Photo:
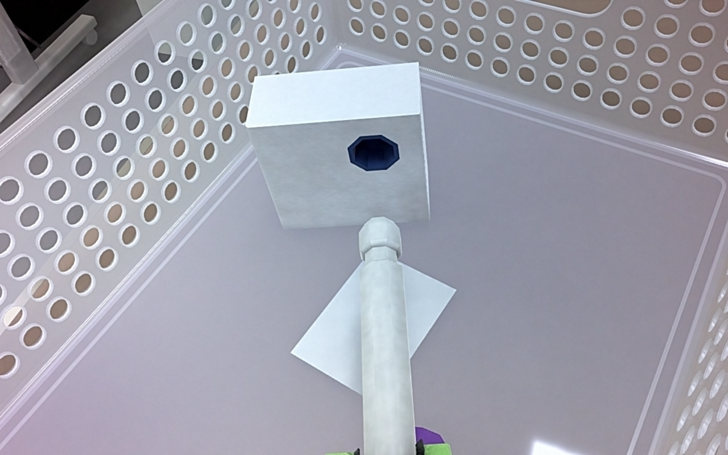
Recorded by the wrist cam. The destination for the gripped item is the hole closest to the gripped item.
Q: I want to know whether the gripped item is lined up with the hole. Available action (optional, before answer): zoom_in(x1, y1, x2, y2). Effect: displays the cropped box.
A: zoom_in(230, 110, 560, 440)
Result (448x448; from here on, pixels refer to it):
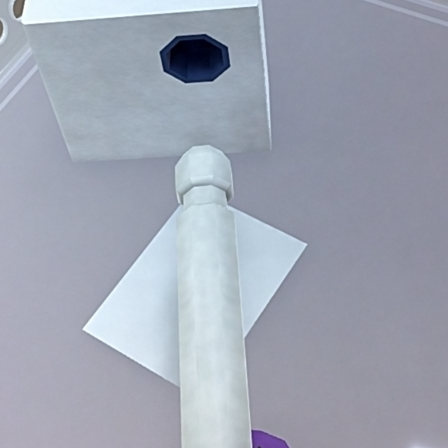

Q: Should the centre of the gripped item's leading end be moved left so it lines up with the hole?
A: yes

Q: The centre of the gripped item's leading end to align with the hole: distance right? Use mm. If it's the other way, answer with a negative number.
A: -2.3

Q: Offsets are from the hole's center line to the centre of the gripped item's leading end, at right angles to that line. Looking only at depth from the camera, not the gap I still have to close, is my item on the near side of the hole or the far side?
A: It's on the near side.

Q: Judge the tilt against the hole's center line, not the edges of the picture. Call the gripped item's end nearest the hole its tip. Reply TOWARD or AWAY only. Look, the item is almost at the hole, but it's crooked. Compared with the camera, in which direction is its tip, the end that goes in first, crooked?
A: AWAY

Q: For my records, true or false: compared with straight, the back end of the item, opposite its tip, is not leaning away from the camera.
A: True

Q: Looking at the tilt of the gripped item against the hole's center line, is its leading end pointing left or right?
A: left

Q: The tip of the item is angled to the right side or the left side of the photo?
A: It is angled to the left side.
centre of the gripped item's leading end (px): (203, 156)
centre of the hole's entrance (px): (195, 59)
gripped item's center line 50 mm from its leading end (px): (213, 361)
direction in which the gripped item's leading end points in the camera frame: [-0.02, -0.77, 0.64]
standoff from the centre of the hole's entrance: 34.7 mm
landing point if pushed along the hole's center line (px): (204, 44)
